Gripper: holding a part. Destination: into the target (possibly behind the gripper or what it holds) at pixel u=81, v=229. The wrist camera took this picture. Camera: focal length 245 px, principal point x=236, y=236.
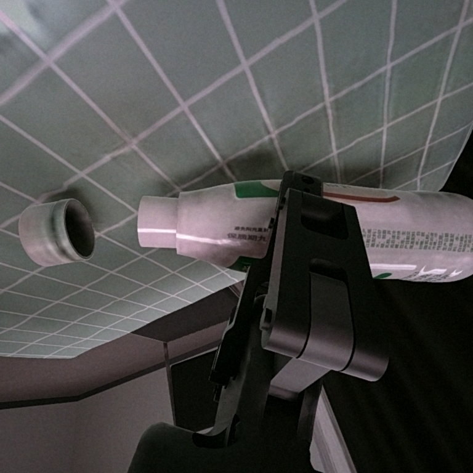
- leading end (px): x=143, y=221
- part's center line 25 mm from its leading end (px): x=186, y=223
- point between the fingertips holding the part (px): x=283, y=220
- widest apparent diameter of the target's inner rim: 57 px
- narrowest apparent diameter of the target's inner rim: 25 px
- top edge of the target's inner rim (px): x=73, y=201
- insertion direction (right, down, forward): [-0.97, 0.19, -0.15]
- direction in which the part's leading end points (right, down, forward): [-0.99, -0.05, -0.16]
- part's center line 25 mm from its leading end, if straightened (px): x=185, y=213
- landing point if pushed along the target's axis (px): x=74, y=233
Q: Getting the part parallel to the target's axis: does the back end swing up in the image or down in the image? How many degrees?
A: 14° up
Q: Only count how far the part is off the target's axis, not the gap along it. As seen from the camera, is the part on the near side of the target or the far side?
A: near
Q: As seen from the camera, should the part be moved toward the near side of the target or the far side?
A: far
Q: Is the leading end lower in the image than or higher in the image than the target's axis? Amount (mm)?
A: 2 mm lower
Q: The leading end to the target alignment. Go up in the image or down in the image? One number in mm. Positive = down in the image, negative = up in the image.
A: -2
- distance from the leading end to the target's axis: 10 mm
